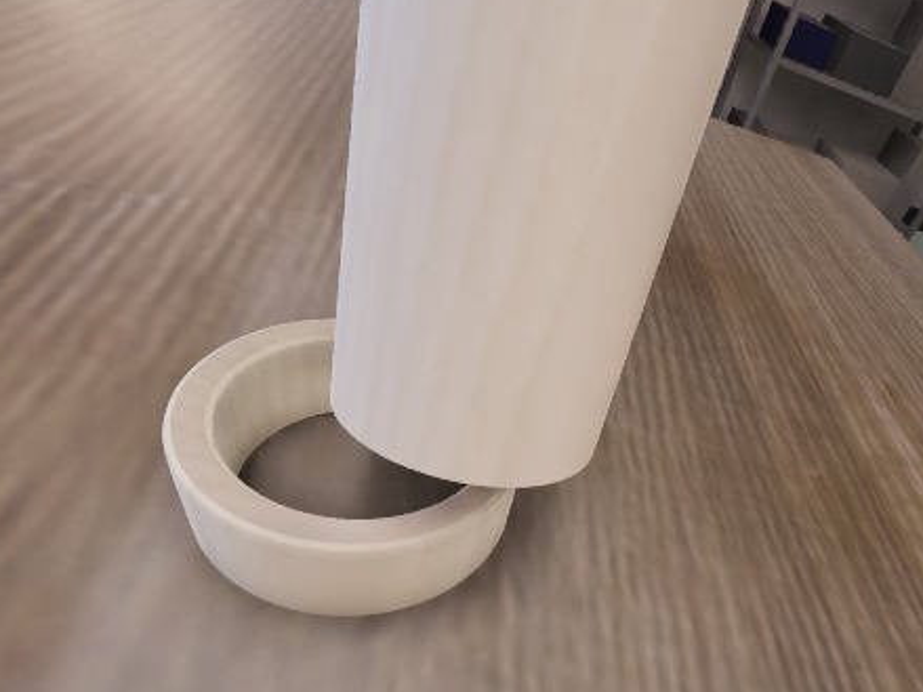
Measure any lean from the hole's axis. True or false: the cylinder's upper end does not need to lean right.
true
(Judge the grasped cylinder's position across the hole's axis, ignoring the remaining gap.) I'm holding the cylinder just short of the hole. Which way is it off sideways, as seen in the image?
Right.
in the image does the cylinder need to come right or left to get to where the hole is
left
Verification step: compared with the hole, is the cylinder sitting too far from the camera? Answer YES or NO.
NO
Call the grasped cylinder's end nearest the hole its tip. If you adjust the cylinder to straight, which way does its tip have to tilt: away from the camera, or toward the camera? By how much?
Away from the camera, 15 degrees
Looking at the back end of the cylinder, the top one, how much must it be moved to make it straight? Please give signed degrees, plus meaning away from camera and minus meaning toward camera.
-15°
